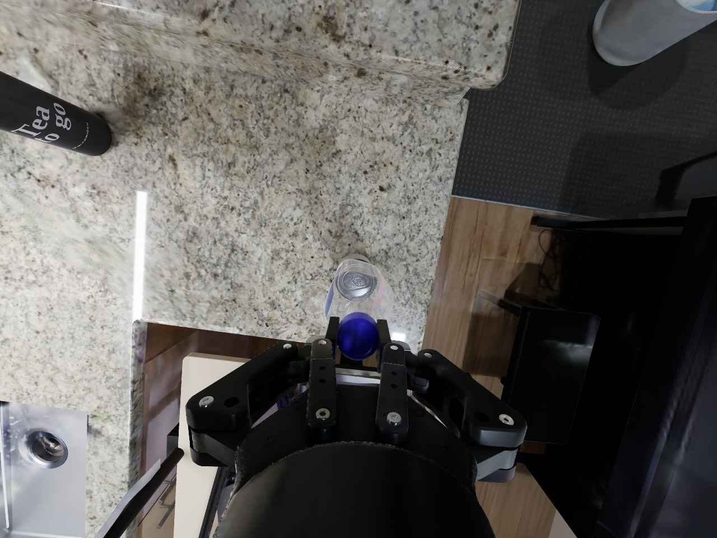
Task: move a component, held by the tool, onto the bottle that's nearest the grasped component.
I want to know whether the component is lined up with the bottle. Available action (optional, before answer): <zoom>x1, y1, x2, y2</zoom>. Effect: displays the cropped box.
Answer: <zoom>310, 280, 410, 380</zoom>
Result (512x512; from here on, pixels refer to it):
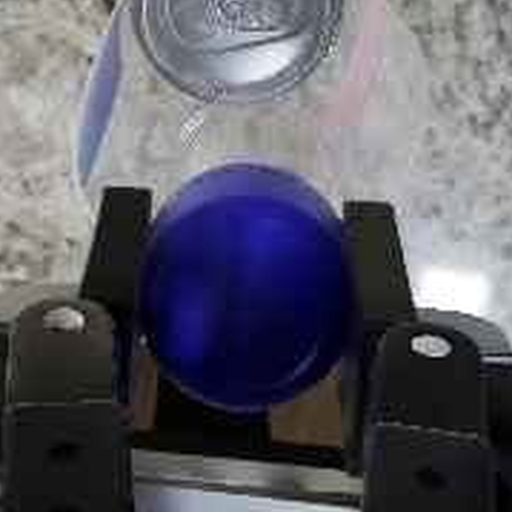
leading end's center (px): [246, 264]
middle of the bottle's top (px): [262, 227]
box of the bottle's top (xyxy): [180, 149, 344, 306]
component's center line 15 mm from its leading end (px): [246, 299]
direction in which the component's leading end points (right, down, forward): [0.00, -0.08, 1.00]
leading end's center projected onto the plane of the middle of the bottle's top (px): [245, 239]
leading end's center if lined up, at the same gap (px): [265, 252]
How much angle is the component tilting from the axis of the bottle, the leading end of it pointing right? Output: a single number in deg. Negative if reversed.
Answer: 1
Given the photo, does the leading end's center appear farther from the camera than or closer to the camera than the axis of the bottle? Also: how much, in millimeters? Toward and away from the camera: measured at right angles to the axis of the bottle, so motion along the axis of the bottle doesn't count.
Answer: 1.6 mm farther
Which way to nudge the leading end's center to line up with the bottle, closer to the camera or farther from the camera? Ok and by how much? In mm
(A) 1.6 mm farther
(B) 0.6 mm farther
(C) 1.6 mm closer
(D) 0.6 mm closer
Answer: C
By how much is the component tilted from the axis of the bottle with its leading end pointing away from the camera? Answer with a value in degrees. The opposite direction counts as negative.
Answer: 4
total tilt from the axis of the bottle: 4 degrees
